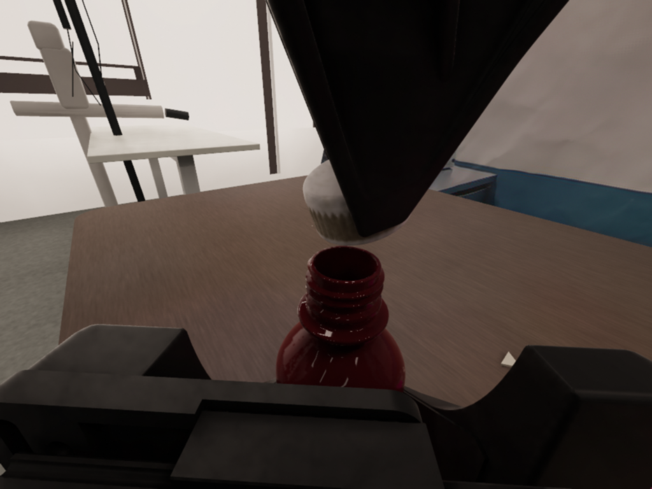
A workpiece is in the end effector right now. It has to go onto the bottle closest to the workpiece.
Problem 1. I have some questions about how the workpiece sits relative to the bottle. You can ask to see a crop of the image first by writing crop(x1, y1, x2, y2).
crop(270, 180, 440, 350)
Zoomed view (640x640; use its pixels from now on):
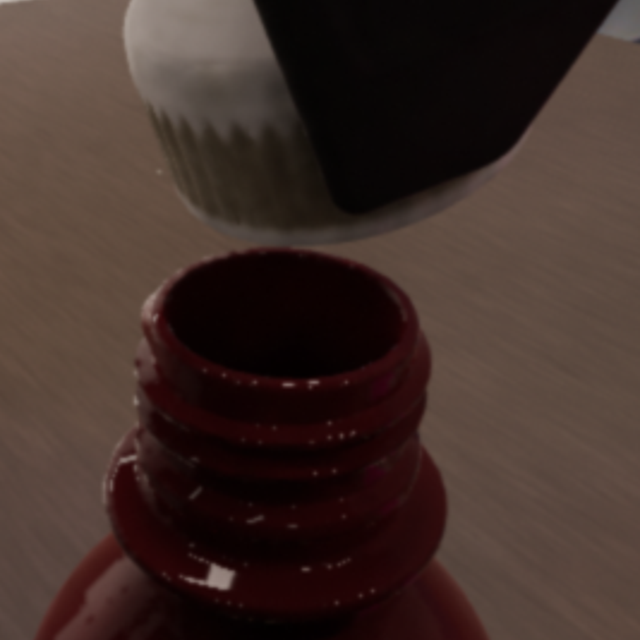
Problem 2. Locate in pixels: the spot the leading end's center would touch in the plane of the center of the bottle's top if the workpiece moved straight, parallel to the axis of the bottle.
x=333, y=305
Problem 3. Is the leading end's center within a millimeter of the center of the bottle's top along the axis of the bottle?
No
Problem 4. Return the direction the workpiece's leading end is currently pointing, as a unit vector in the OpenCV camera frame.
[0.30, 0.74, 0.60]
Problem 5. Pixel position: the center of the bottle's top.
x=284, y=308
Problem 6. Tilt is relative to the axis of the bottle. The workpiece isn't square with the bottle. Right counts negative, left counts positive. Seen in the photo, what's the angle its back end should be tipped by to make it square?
-17°
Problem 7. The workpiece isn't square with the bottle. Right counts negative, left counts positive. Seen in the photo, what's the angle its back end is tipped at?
17°
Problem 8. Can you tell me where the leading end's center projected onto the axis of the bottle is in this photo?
x=294, y=128
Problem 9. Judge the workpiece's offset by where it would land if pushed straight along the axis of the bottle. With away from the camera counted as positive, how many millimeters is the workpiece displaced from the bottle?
1 mm
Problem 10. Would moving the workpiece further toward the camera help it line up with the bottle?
Yes
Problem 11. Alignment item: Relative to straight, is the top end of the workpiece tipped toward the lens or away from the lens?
The top end is tipped 14° toward the lens.
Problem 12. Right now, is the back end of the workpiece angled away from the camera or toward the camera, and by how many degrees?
Toward the camera, 14 degrees
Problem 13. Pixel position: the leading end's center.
x=347, y=126
